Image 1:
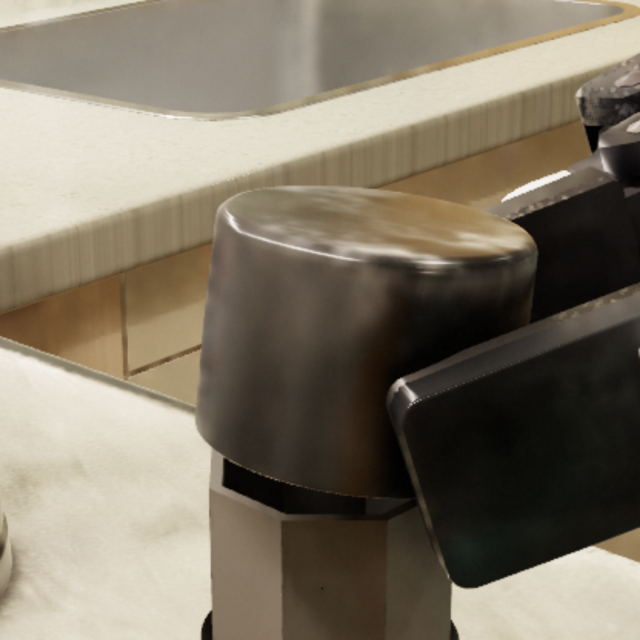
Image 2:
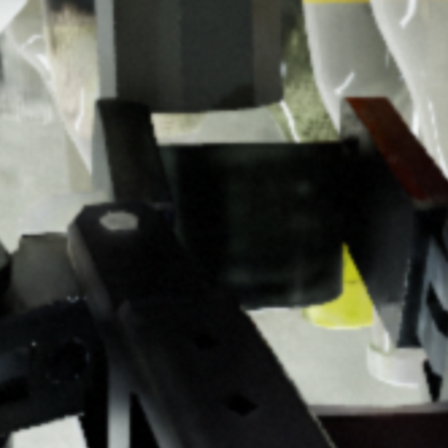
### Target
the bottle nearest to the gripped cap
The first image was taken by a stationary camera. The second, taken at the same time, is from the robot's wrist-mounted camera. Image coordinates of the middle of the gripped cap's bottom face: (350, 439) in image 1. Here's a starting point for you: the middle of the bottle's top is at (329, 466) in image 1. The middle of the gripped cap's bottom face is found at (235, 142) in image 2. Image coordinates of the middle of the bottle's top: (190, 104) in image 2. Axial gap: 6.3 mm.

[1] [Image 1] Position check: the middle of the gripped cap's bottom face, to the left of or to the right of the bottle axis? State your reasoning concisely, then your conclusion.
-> Leading end at (350, 439), bottle at (329, 466)
Gap along the axis ≈ 6.3 mm
Pushed straight on, it lands at (350, 491)
Its miss has a component of 21.1 px to the right
Scale that way ≈ 9.17 px/mm
Offset = 21.1 / 9.17 = 2.3 mm
=> right

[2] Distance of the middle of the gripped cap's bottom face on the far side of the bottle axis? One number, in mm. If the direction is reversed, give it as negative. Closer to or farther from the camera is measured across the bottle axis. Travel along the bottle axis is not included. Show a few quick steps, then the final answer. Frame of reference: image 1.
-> Image 1: leading end at (350, 439), bottle at (329, 466)
Image 2: leading end at (235, 142), bottle at (190, 104)
Let g be the gap along the axis, d the offset away from image 1's camera, and s the offset to the right in image 1
s ≈ 2.3 mm
In image 1 it looks 3.0 mm out along the axis: 0.91 g + 0.42 d = 3.0
In image 2 it looks 6.8 mm across the axis (right is positive): -0.93 d + 0.36 s = 6.8
Solving: g = 6.3 mm, d = -6.4 mm
=> -6.4

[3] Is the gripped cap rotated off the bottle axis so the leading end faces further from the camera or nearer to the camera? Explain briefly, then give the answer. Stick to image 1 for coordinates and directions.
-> If it were straight, the gripped cap would be seen about 66° from end-on
It's seen about 70° from end-on
Its back end leans 70 - 66 = 4° further from the camera, so its leading end points nearer to the camera
=> nearer

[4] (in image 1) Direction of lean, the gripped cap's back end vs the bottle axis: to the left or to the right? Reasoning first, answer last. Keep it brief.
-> Leading end at (350, 439)
20 mm back along its center line: (373, 259)
If it were straight, that would be at (351, 261)
The difference has a component of 22.4 px to the right
At about 9.8 px/mm, that's 22.4 / 9.8 = 2.3 mm
Its back end leans asin(2.3 / 20) = 7° that way, so its leading end points to the left
=> right
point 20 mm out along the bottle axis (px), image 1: (329, 298)
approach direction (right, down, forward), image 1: [0.04, 0.94, 0.33]
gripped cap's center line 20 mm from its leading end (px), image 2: (238, 269)
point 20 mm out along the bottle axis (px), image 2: (195, 229)
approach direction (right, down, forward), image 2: [-0.04, -0.99, -0.11]
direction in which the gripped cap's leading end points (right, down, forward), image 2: [-0.02, -1.00, 0.02]
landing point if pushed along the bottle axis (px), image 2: (233, 102)

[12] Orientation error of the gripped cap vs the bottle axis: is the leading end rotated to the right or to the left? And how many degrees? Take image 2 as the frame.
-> right, 1°
